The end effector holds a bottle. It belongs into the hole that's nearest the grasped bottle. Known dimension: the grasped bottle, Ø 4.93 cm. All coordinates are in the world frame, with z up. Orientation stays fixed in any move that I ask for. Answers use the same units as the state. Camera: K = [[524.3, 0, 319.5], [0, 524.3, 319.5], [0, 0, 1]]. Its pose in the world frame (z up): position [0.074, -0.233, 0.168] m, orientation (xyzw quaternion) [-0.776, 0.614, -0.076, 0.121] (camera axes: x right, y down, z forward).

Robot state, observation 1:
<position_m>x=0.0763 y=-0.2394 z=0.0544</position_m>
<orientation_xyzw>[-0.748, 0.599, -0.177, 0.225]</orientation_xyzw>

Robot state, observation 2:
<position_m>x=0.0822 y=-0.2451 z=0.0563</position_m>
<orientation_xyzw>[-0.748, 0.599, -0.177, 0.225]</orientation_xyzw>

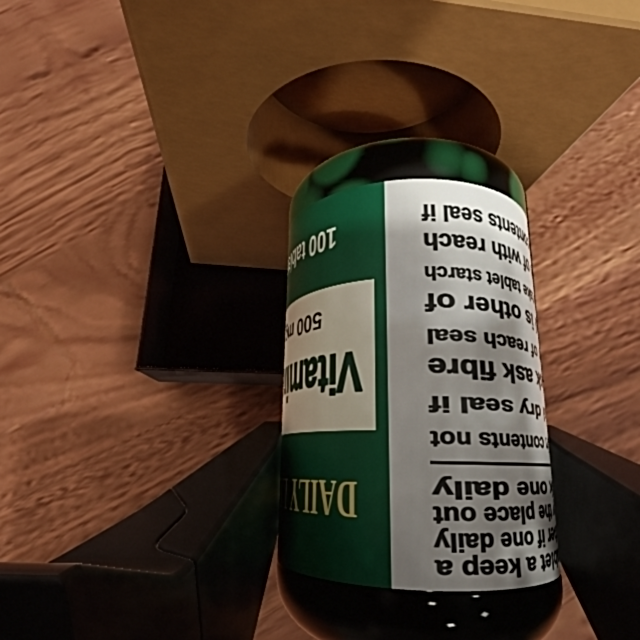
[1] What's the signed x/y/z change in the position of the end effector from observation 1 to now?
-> x=0.0059 y=-0.0057 z=0.0019

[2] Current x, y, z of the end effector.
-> x=0.0822 y=-0.2451 z=0.0563
